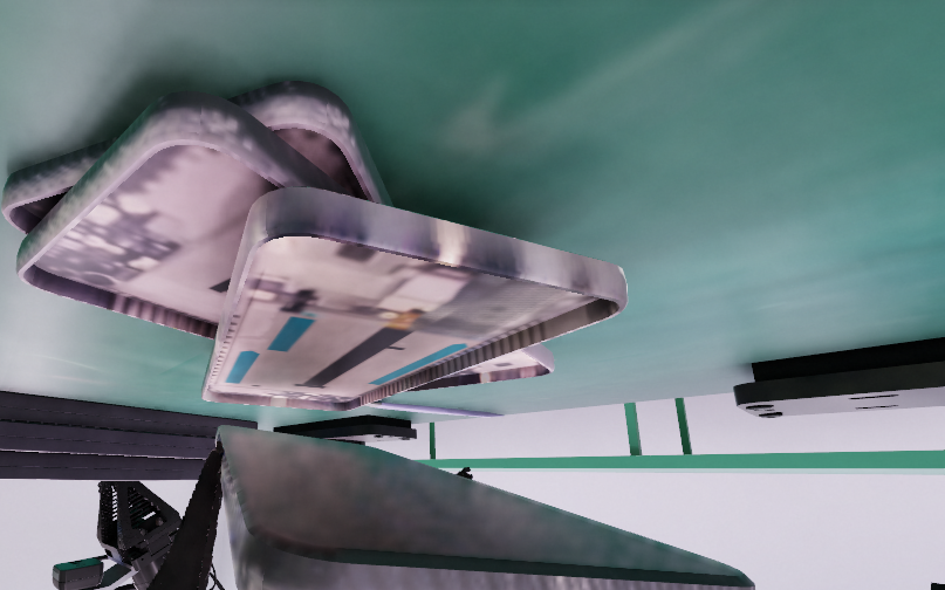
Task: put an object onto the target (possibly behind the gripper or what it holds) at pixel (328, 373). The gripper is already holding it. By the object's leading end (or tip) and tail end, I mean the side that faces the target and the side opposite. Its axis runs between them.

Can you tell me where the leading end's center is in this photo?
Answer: (353, 461)
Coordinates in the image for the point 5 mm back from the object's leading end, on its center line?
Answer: (350, 478)
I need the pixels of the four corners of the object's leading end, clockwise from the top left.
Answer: (217, 423), (371, 445), (788, 582), (256, 547)
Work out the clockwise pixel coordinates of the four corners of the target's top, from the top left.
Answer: (254, 216), (654, 303), (347, 412), (199, 401)
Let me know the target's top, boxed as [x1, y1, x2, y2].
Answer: [199, 216, 654, 412]
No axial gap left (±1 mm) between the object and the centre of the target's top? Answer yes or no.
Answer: No
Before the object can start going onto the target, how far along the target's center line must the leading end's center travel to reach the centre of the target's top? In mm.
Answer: 29 mm
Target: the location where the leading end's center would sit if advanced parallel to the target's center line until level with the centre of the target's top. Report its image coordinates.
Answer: (354, 366)
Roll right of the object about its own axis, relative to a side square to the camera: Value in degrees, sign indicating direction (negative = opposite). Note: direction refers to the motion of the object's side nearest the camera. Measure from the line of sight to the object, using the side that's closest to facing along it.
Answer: 20
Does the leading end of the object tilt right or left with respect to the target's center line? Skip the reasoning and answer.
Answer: Right
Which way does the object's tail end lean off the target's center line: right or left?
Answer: Left
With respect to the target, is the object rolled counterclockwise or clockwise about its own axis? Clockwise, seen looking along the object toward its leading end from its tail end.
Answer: Counterclockwise
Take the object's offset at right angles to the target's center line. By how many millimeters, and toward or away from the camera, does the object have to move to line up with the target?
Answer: 11 mm away from the camera.
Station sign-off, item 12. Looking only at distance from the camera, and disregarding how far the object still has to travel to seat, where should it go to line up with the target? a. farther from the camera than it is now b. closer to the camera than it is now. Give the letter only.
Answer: a
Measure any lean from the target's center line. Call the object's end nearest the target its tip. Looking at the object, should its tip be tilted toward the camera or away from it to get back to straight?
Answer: away
